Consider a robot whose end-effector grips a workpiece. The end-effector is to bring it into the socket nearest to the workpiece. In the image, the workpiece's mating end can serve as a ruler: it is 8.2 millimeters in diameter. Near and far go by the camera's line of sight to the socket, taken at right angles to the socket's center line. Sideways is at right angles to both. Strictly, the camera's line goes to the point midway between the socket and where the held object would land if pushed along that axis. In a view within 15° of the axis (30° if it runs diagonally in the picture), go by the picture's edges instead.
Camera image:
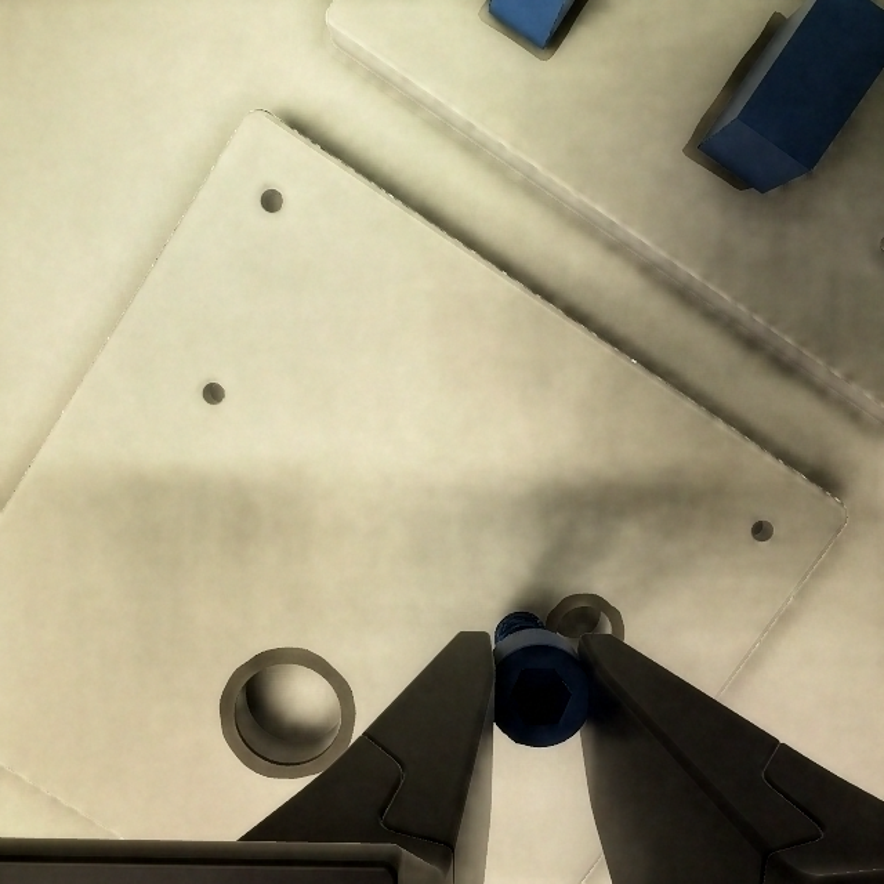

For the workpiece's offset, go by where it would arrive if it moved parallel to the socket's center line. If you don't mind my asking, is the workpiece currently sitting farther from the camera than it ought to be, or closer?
closer
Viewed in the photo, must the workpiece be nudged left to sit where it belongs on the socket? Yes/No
No
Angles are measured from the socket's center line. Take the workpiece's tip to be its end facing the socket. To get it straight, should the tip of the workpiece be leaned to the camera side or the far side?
Lean it 5° to the camera side.
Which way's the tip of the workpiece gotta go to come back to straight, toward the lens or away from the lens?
Toward
